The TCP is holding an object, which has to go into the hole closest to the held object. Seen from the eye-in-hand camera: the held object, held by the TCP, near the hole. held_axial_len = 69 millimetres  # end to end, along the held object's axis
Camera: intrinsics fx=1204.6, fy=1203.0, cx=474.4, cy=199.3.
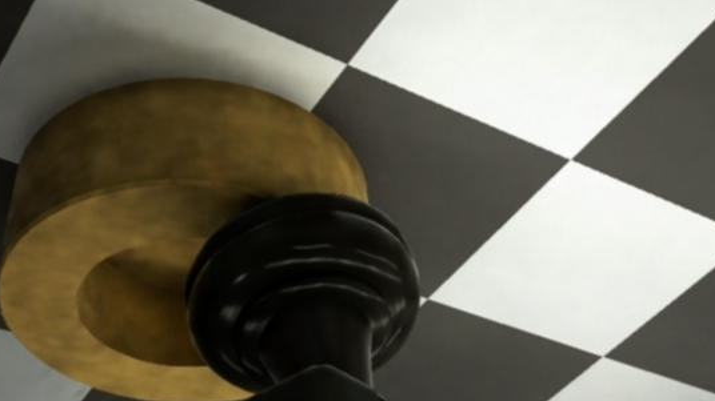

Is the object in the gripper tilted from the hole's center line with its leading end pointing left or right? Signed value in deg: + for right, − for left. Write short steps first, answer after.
Leading end at (299,278)
10 mm back along its center line: (311,331)
If it were straight, that would be at (299,343)
The difference has a component of 10.4 px right
At about 8.33 px/mm, that's 10.4 / 8.33 = 1.2 mm
Its rear end leans asin(1.2 / 10) = 7° that way, so its leading end points left
Answer: -7
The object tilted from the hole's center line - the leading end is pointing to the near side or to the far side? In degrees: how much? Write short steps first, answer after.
Leading end at (299,278)
10 mm back along its center line: (311,331)
If it were straight, that would be at (299,343)
The difference has a component of 10.2 px to the near side
At about 4.83 px/mm, that's 10.2 / 4.83 = 2.1 mm
Its rear end leans asin(2.1 / 10) = 12° that way, so its leading end points to the far side
Answer: 12 deg to the far side
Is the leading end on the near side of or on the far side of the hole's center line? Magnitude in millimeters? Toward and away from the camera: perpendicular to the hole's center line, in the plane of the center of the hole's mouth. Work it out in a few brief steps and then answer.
Leading end at (299,278), hole at (189,306)
Gap along the axis ≈ 9.0 mm
Pushed straight in, it lands at (298,224)
Its miss has a component of 83.6 px to the near side
Scale that way ≈ 4.58 px/mm
Offset = 83.6 / 4.58 = 18.3 mm
Answer: 18.3 mm to the near side
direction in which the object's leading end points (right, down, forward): [-0.26, -0.59, 0.77]
